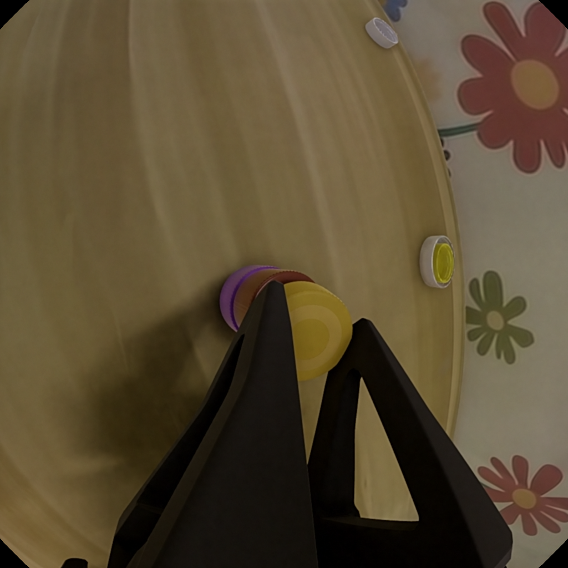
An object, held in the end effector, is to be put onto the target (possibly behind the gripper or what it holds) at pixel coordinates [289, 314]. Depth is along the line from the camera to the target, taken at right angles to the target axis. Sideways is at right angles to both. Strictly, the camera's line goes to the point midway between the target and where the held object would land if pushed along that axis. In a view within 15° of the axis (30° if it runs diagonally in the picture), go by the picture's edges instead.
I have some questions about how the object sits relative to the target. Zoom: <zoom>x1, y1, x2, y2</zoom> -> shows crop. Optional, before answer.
<zoom>220, 230, 390, 400</zoom>
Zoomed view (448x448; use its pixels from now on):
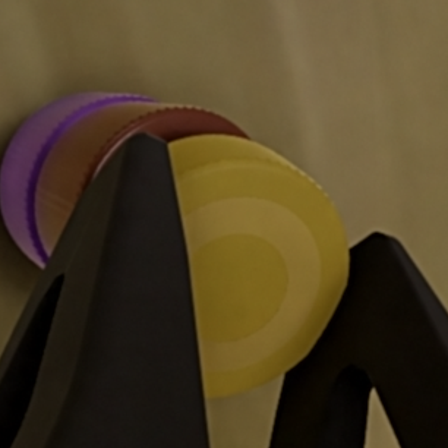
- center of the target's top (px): (184, 221)
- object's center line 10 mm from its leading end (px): (231, 288)
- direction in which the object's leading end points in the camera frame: [-0.24, -0.24, 0.94]
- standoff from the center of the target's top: 6 mm
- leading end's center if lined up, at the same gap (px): (206, 229)
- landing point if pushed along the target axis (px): (182, 243)
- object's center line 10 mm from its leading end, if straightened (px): (250, 272)

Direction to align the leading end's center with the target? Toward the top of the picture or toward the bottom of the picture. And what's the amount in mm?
up, 3 mm

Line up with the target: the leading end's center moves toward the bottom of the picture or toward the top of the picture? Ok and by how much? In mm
up, 3 mm

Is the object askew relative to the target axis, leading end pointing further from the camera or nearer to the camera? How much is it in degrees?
further, 8°

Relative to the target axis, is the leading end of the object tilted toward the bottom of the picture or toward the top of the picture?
up

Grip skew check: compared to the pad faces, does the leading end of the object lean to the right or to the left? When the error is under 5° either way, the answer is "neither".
neither
